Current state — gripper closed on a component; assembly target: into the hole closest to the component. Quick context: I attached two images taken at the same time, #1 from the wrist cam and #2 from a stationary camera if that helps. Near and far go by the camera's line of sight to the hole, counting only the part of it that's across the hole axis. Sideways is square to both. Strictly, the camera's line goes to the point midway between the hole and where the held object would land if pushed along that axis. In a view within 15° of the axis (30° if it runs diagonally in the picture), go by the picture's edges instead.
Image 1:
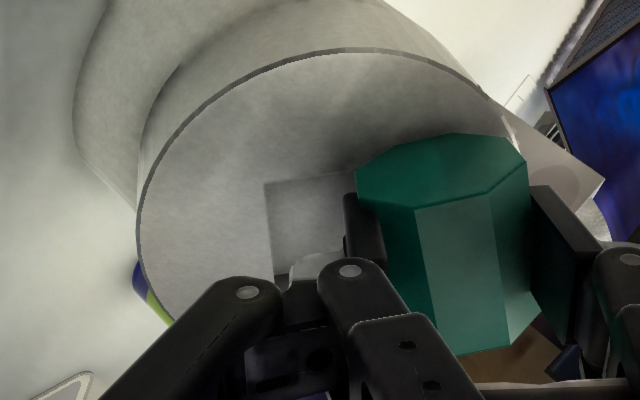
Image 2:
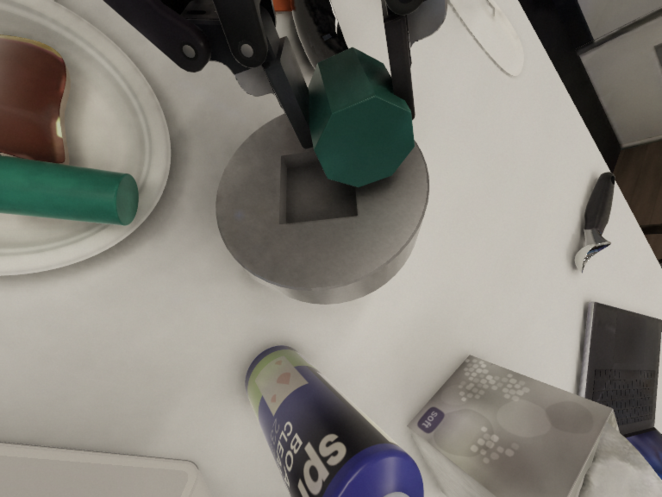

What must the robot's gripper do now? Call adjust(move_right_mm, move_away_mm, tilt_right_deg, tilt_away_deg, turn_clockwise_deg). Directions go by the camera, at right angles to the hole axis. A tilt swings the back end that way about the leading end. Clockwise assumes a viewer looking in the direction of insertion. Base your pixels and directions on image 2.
adjust(-26.6, -6.2, 8, -12, 9)

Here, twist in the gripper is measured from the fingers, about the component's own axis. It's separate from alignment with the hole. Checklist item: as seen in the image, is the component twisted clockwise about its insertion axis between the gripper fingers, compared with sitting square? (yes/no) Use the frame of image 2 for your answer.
No

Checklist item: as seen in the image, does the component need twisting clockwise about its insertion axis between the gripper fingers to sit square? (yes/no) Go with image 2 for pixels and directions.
Yes
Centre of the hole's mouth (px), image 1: (338, 234)
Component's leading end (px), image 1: (435, 207)
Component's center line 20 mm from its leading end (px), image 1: (449, 242)
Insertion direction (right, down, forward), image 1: [-0.19, -0.56, 0.80]
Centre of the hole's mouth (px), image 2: (316, 183)
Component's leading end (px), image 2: (365, 154)
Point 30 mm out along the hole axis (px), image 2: (301, 142)
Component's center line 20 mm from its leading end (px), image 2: (355, 118)
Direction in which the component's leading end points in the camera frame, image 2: [0.32, 0.50, 0.80]
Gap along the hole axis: 6.4 mm
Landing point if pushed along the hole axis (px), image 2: (365, 162)
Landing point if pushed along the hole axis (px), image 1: (427, 193)
